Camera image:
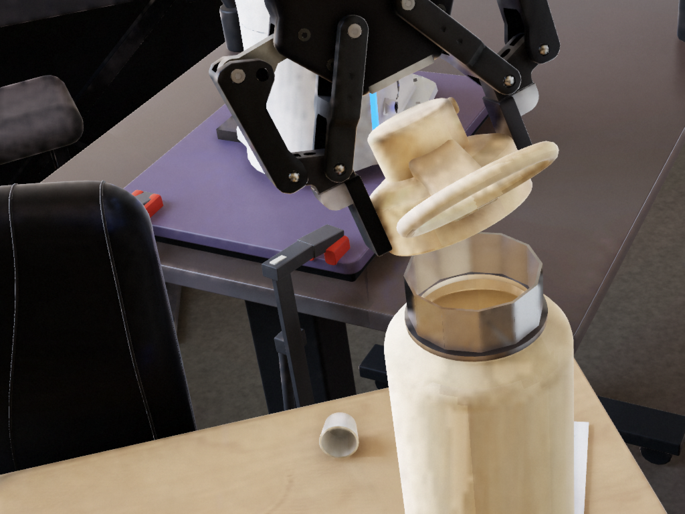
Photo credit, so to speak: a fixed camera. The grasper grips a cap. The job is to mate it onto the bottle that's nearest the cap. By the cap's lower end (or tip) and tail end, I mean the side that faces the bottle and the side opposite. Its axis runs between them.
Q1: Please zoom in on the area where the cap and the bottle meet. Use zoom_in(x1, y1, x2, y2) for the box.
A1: zoom_in(300, 80, 620, 400)
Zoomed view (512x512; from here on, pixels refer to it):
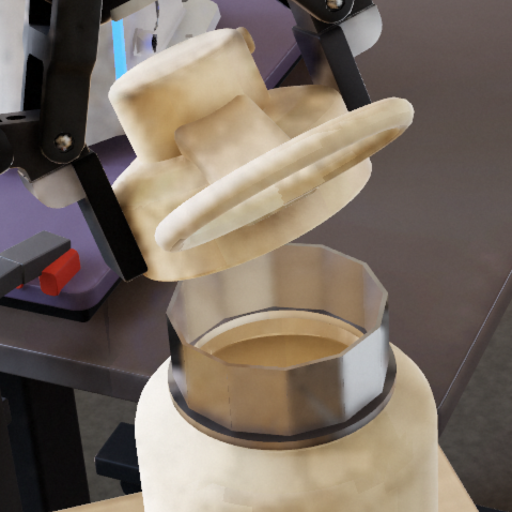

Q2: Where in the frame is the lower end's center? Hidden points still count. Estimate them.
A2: (255, 218)

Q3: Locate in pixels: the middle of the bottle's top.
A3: (275, 303)

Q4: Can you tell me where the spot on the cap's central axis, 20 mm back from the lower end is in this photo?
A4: (225, 155)

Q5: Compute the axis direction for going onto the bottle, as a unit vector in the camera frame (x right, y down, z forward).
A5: [0.12, 0.82, 0.56]

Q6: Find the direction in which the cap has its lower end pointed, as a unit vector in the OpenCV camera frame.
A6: [0.44, 0.86, 0.26]

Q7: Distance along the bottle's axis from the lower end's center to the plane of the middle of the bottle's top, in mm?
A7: 30.3 mm

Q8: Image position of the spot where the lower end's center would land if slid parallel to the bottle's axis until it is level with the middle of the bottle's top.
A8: (261, 307)

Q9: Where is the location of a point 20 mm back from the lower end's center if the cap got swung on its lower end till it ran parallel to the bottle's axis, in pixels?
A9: (250, 156)

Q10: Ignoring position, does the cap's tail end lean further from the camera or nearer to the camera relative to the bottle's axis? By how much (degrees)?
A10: 15.2° further

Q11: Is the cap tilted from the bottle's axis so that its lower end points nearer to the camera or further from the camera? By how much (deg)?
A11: 15.2° nearer

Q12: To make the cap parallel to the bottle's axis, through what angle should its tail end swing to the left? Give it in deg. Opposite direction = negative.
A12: -20.2

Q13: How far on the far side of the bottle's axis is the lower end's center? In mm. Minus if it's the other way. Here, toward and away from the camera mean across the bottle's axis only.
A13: -1.4

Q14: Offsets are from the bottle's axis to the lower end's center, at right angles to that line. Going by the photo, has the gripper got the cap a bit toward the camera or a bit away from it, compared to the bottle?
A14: A bit toward the camera, 1.4 mm.
